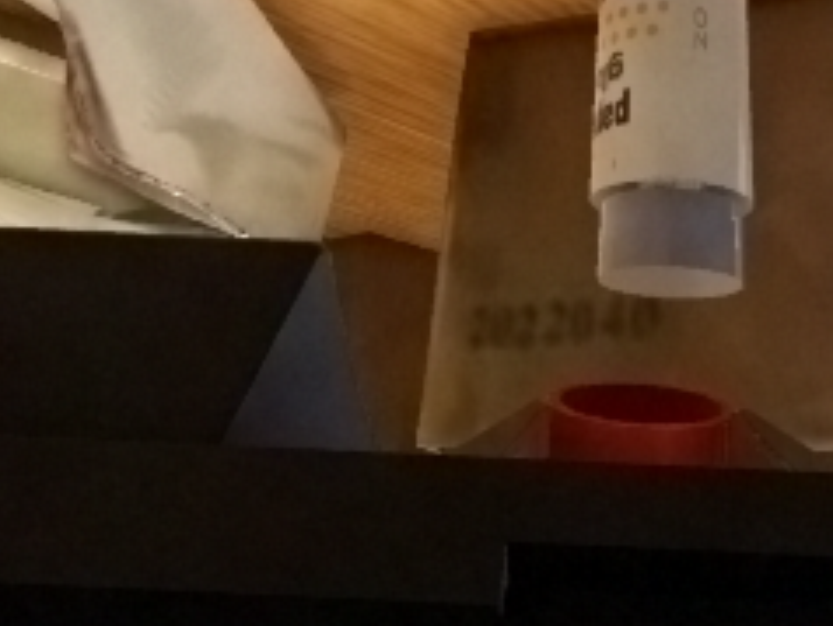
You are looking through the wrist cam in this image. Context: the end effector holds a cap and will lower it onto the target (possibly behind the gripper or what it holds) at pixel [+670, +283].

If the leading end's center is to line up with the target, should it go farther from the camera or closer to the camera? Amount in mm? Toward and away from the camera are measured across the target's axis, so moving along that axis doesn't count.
Can't tell exactly from this view: probably between 7.0 mm closer and 3.0 mm farther. I'd look again from closer, or from another side.
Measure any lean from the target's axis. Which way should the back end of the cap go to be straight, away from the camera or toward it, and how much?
Toward the camera, 18 degrees.
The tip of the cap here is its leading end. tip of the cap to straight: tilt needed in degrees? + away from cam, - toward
+18°
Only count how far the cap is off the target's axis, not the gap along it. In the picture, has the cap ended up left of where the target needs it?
Yes
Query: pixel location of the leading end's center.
x=641, y=402
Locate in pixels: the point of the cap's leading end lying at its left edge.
x=546, y=395
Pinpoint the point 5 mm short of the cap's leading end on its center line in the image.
x=639, y=442
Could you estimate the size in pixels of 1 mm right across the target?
6.7
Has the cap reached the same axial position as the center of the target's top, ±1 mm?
No
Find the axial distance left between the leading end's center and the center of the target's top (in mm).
16.0 mm
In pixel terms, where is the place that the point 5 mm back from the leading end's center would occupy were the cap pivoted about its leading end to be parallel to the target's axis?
x=639, y=443
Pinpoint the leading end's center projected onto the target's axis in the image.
x=667, y=403
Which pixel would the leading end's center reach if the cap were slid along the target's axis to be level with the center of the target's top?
x=646, y=282
